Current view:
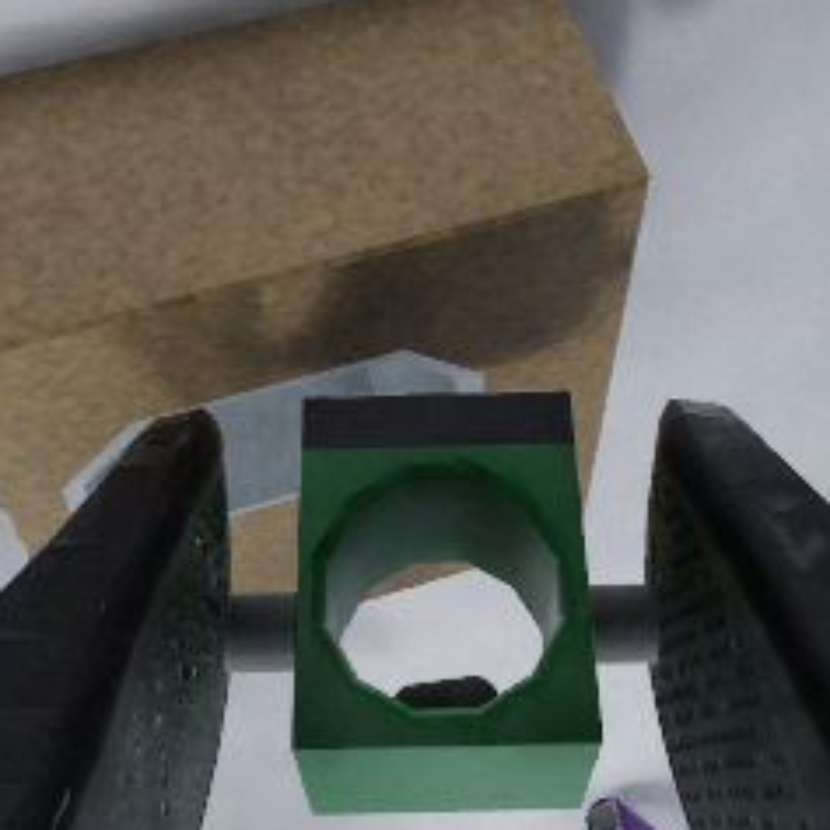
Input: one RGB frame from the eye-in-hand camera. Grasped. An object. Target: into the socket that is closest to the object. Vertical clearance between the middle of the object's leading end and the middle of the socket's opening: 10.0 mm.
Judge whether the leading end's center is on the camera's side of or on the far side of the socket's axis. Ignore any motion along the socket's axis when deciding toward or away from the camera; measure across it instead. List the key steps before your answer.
Leading end at (436, 443), socket at (281, 446)
Gap along the axis ≈ 10.0 mm
Pushed straight in, it lands at (404, 345)
Its miss has a component of 59.4 px towards the camera
Scale that way ≈ 4.96 px/mm
Offset = 59.4 / 4.96 = 12.0 mm
Answer: Camera's side
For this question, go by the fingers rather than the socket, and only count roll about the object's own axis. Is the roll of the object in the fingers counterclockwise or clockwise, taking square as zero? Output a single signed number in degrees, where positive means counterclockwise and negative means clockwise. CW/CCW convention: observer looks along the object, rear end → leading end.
1
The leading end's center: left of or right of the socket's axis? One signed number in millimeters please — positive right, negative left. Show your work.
Leading end at (436, 443), socket at (281, 446)
Gap along the axis ≈ 10.0 mm
Pushed straight in, it lands at (404, 345)
Its miss has a component of 146.2 px right
Scale that way ≈ 10.7 px/mm
Offset = 146.2 / 10.7 = 13.7 mm
Answer: 13.7
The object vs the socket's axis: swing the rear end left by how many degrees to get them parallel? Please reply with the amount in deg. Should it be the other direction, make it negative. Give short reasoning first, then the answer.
Leading end at (436, 443)
20 mm back along its center line: (443, 680)
If it were straight, that would be at (511, 668)
The difference has a component of 68.2 px left
At about 12.75 px/mm, that's 68.2 / 12.75 = 5.3 mm
Its rear end leans asin(5.3 / 20) = 15° that way, so its leading end points right
Answer: -15
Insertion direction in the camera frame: [-0.28, -0.74, 0.61]
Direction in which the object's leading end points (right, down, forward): [-0.02, -0.78, 0.62]
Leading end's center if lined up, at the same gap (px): (306, 542)
